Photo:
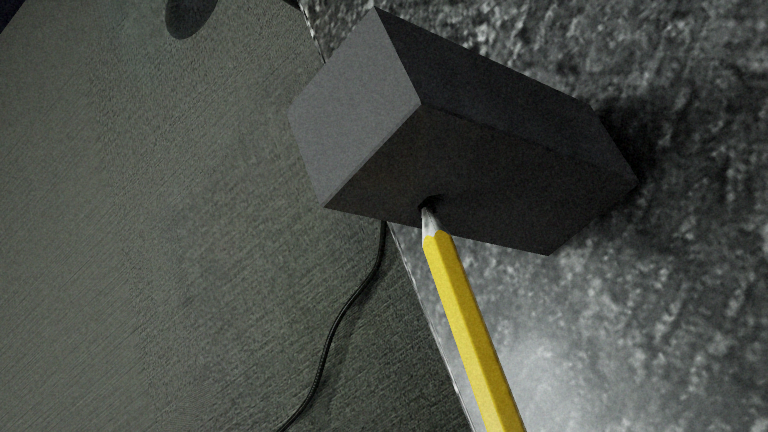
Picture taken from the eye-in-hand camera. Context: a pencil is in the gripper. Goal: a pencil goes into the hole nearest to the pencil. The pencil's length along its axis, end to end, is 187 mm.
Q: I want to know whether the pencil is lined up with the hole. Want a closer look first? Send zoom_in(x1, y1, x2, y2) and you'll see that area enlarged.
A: zoom_in(340, 160, 500, 320)
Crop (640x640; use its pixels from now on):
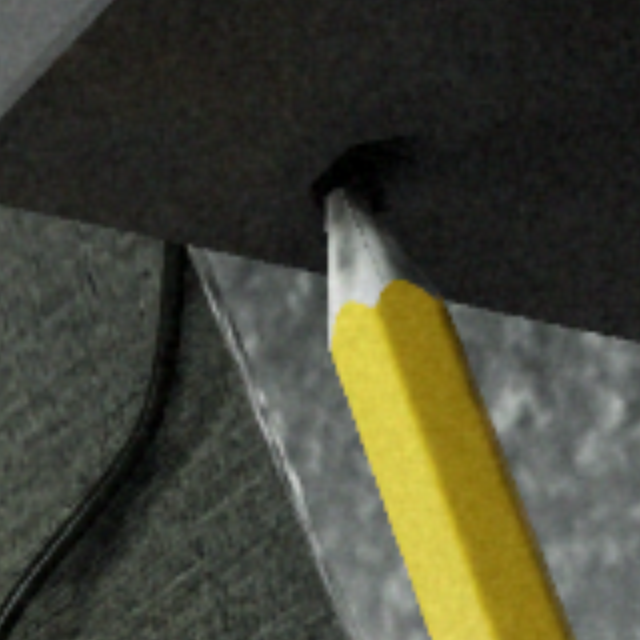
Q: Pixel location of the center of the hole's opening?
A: [372, 178]
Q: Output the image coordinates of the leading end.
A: [340, 192]
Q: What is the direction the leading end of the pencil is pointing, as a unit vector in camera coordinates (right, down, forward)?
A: [-0.23, -0.73, 0.64]
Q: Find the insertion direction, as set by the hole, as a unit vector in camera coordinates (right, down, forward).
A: [-0.33, -0.78, 0.53]
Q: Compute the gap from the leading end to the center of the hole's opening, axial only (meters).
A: 0.0012
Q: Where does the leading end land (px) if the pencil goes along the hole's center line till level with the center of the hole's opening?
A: [333, 177]
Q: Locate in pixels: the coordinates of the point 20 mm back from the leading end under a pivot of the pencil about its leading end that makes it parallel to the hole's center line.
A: [466, 470]
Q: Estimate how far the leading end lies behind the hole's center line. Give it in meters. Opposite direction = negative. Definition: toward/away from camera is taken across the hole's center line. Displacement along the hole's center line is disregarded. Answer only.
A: -0.0019
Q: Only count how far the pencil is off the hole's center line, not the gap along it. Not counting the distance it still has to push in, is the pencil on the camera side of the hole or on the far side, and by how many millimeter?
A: On the camera side, 1.9 mm.
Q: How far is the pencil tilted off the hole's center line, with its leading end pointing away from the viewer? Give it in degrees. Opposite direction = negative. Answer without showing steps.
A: +8.2
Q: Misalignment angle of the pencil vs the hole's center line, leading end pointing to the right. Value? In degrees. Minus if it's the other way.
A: +3.2
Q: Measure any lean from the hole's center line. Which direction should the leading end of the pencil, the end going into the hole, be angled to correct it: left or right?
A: left
